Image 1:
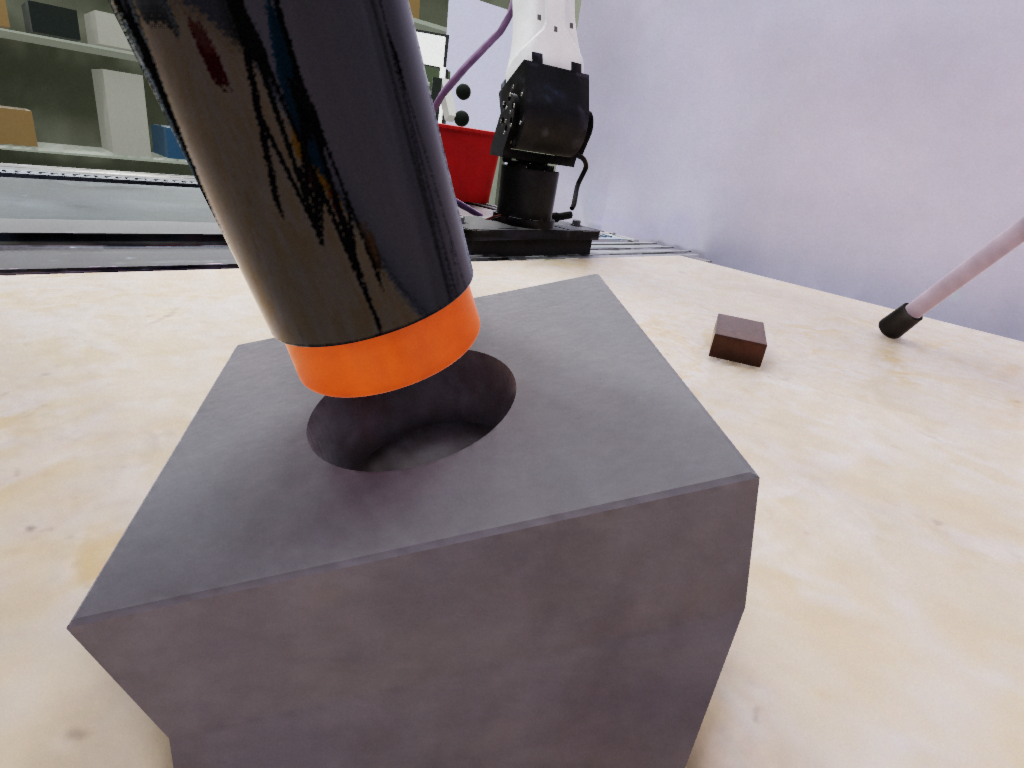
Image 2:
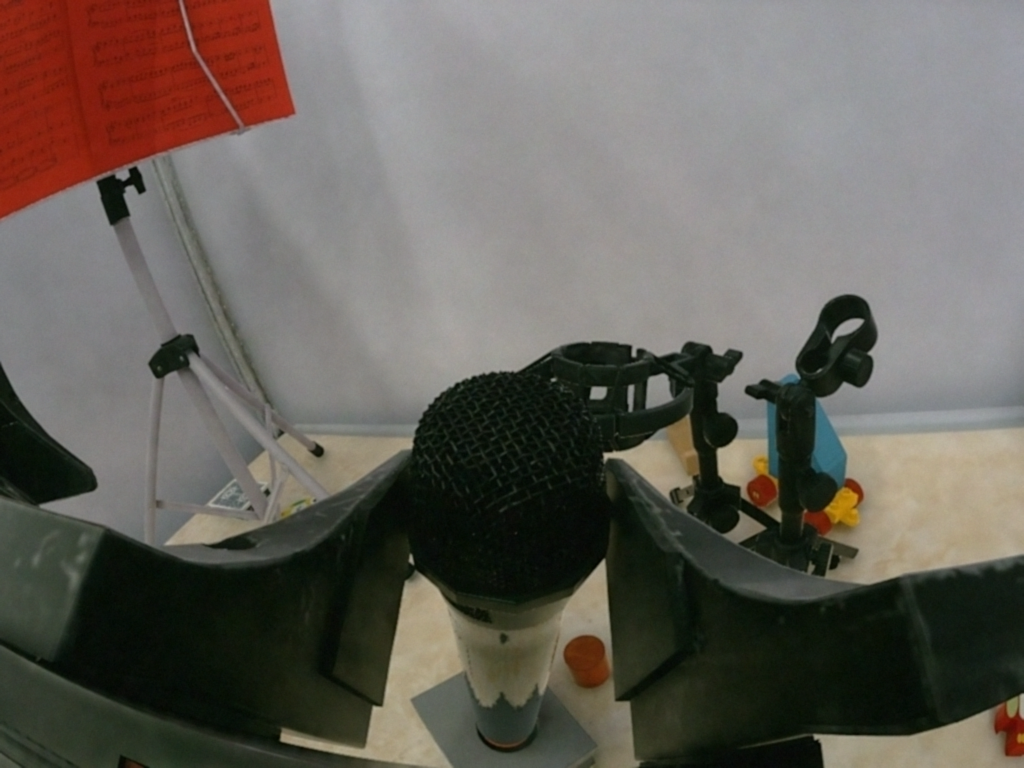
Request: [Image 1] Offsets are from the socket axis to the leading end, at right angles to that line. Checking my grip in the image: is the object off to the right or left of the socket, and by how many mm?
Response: Left, 0.7 mm
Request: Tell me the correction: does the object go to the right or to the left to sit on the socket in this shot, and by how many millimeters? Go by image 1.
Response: To the right, 0.7 millimeters
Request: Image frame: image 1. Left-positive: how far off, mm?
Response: 0.7 mm
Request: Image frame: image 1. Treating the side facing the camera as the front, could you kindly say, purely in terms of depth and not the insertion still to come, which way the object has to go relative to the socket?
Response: Toward the front
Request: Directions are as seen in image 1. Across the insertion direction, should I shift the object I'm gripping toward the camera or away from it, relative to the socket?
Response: I should shift it toward the camera.
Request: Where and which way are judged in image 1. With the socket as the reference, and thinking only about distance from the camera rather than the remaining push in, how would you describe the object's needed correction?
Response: Closer to the camera
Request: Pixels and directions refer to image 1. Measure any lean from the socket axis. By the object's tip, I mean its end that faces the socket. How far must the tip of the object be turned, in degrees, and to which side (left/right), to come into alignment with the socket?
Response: 3 degrees, left
